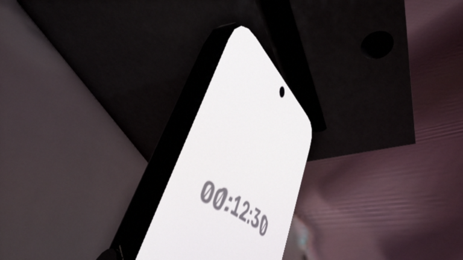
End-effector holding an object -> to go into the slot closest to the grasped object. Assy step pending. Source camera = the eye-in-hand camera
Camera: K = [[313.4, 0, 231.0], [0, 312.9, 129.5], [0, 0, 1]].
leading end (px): (275,79)
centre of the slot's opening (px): (294,68)
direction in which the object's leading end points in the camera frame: [0.32, -0.87, 0.38]
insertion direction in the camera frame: [0.15, -0.66, 0.74]
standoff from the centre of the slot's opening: 11.4 mm
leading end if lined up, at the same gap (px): (294,84)
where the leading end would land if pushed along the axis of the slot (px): (276,64)
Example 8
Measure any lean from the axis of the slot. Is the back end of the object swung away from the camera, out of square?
Yes
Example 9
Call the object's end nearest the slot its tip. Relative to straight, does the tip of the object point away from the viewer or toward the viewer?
toward
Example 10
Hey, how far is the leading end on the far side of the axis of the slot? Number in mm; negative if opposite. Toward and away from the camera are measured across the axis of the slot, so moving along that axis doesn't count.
-1.8
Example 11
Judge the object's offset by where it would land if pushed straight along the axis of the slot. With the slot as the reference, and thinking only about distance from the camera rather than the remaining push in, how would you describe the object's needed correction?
Further from the camera
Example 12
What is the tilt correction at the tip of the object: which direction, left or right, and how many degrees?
Left, 12°
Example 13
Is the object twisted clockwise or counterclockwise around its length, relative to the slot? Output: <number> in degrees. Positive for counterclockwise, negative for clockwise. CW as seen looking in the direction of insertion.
+4
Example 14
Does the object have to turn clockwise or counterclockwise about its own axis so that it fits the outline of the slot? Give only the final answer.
clockwise
